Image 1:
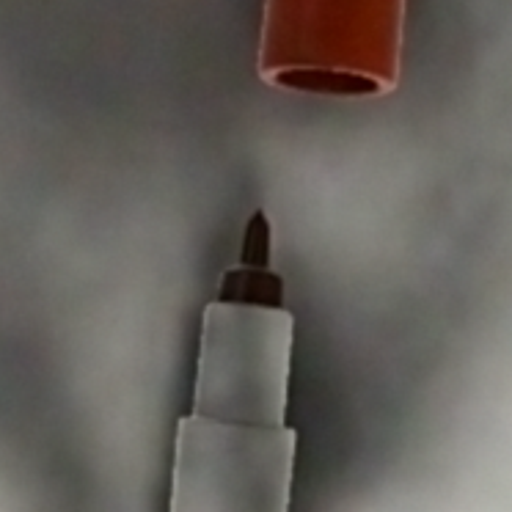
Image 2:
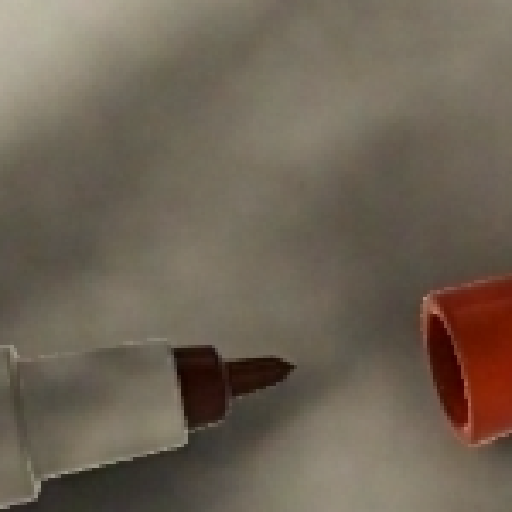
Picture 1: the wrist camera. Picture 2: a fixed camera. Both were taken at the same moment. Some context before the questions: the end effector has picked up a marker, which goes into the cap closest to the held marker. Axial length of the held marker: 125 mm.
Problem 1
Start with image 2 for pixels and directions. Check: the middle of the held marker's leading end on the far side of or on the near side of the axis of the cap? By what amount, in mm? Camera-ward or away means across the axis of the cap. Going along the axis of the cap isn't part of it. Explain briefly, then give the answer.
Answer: Image 2: leading end at (296, 366), cap at (446, 370)
Image 1: leading end at (259, 207), cap at (326, 82)
Let g be the gap along the axis, d the offset away from image 2's camera, and s the offset downward in image 2
s ≈ -4.5 mm
In image 2 it looks 14.8 mm out along the axis: 0.98 g + 0.22 d = 14.8
In image 1 it looks -6.6 mm across the axis (right is positive): -0.6 d + 0.8 s = -6.6
Solving: g = 14.0 mm, d = 5.0 mm
Final answer: 5.0 mm to the far side
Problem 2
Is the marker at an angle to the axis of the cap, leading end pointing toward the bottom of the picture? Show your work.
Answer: Leading end at (296, 366)
20 mm back along its center line: (93, 407)
If it were straight, that would be at (97, 420)
The difference has a component of 12.9 px toward the top of the picture
At about 10.22 px/mm, that's 12.9 / 10.22 = 1.3 mm
Its back end leans asin(1.3 / 20) = 4° that way, so its leading end points toward the bottom of the picture
Final answer: yes
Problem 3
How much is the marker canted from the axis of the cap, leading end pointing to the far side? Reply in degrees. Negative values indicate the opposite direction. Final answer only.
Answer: 4
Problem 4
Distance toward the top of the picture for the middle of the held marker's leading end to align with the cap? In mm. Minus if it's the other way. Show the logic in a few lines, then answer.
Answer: Leading end at (296, 366), cap at (446, 370)
Gap along the axis ≈ 14.1 mm
Pushed straight in, it lands at (425, 332)
Its miss has a component of 42.4 px toward the top of the picture
Scale that way ≈ 9.49 px/mm
Offset = 42.4 / 9.49 = 4.5 mm
Final answer: -4.5
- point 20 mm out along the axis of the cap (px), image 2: (252, 424)
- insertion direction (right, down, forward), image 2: [0.93, -0.23, 0.29]
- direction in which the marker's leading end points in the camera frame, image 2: [0.92, -0.16, 0.36]
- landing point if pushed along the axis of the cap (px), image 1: (271, 79)
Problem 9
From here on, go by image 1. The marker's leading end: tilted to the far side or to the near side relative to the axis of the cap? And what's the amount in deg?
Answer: 5 degrees to the far side
